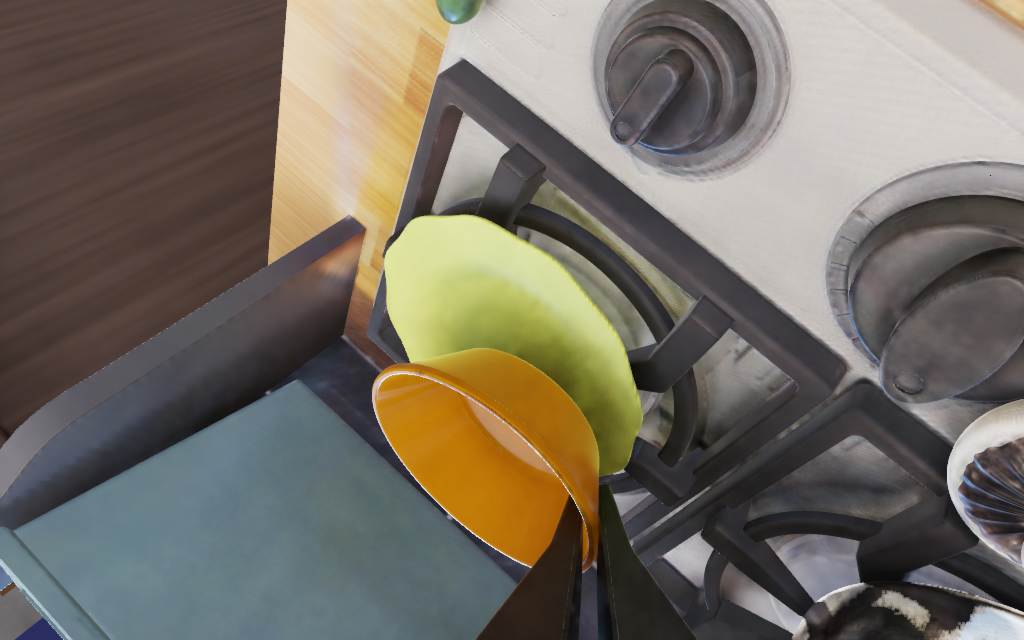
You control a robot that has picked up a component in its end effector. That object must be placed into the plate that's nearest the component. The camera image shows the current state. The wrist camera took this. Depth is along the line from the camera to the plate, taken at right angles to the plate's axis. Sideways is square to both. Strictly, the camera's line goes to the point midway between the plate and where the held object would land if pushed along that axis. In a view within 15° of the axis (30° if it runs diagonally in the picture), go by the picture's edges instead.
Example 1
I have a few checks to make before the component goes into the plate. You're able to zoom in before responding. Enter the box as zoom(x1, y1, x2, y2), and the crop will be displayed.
zoom(280, 80, 840, 640)
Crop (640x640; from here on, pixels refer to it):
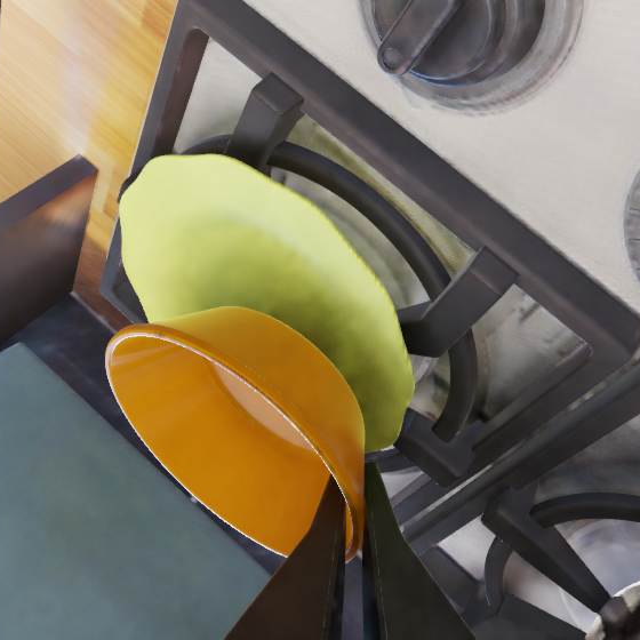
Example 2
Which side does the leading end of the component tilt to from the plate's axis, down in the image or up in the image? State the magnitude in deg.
up, 4°
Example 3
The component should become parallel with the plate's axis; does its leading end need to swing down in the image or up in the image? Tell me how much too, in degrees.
down, 4°
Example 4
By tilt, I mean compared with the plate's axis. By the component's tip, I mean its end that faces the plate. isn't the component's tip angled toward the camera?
yes
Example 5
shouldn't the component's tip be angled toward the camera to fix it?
no
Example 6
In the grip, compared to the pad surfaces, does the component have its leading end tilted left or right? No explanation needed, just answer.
right
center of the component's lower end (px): (282, 381)
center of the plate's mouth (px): (248, 321)
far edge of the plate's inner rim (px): (198, 376)
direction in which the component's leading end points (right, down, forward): [0.58, -0.61, 0.54]
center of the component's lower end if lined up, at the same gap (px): (234, 334)
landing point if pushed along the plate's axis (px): (295, 367)
